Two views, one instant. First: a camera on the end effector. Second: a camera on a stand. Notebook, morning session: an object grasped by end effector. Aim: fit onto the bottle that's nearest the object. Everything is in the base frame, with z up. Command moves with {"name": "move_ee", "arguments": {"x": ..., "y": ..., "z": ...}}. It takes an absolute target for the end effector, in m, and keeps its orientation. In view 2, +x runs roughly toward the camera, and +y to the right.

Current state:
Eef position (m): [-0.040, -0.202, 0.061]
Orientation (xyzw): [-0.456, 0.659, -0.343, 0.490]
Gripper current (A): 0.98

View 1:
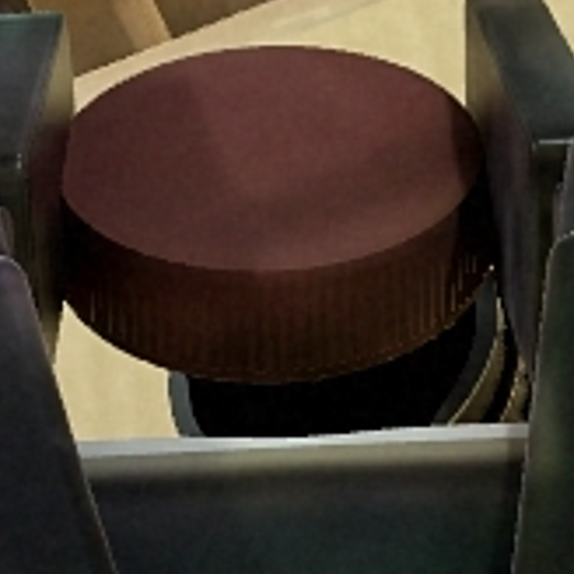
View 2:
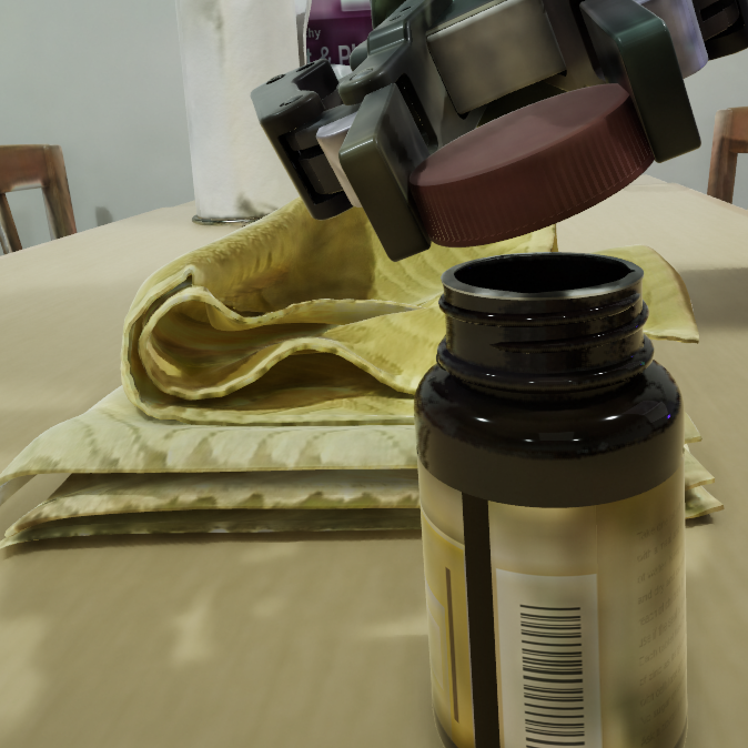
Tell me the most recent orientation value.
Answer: [-0.456, 0.659, -0.343, 0.490]
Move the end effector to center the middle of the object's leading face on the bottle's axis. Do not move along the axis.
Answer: {"name": "move_ee", "arguments": {"x": -0.040, "y": -0.202, "z": 0.061}}
